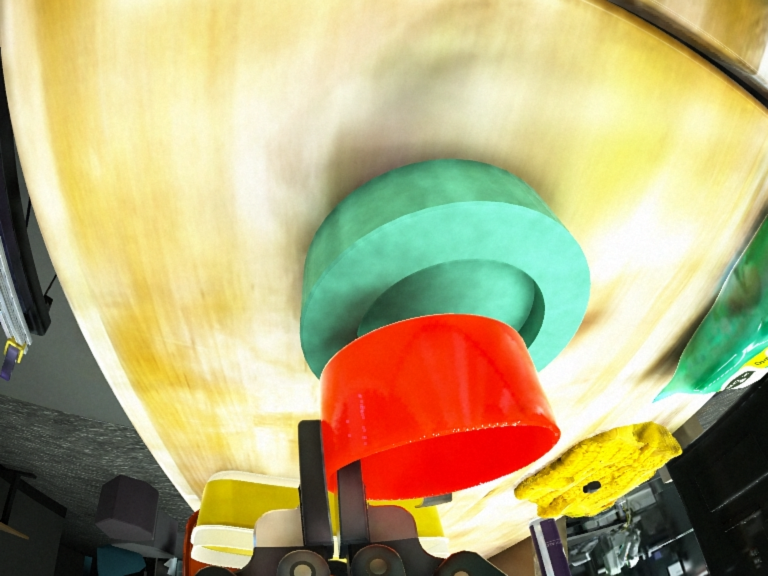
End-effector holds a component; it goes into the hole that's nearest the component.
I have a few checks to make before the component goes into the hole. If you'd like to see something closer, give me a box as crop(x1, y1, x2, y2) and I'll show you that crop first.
crop(270, 90, 730, 550)
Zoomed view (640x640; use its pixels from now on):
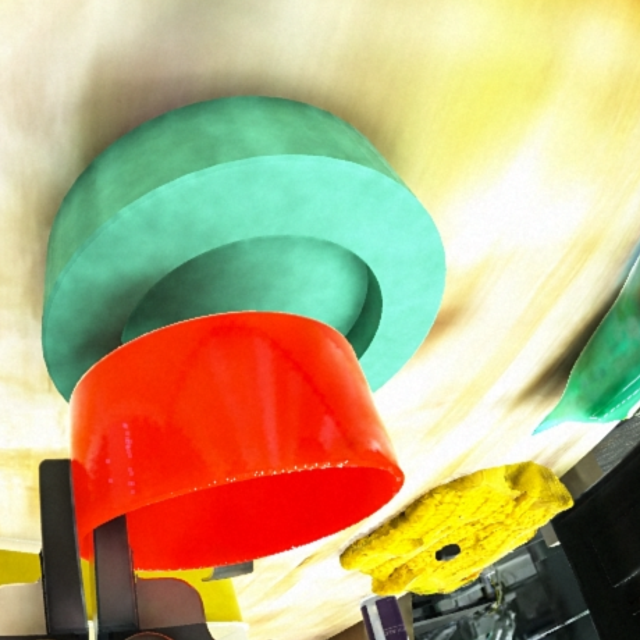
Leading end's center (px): (214, 397)
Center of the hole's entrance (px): (256, 343)
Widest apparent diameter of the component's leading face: 288 px
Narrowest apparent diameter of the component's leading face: 140 px
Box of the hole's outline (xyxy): [120, 234, 382, 419]
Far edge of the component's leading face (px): (233, 448)
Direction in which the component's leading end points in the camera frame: [-0.13, -0.74, 0.66]
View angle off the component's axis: 62°
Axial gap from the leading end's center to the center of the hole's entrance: 21.8 mm
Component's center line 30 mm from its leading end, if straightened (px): (237, 507)
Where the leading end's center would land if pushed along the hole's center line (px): (200, 332)

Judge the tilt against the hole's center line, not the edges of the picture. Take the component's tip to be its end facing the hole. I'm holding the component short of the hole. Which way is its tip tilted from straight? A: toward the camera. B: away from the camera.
A

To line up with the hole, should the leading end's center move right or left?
Right

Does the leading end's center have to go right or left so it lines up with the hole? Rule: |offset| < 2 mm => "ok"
Right

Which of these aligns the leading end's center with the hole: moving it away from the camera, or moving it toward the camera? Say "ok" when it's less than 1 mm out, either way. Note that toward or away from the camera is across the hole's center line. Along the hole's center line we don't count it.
Away
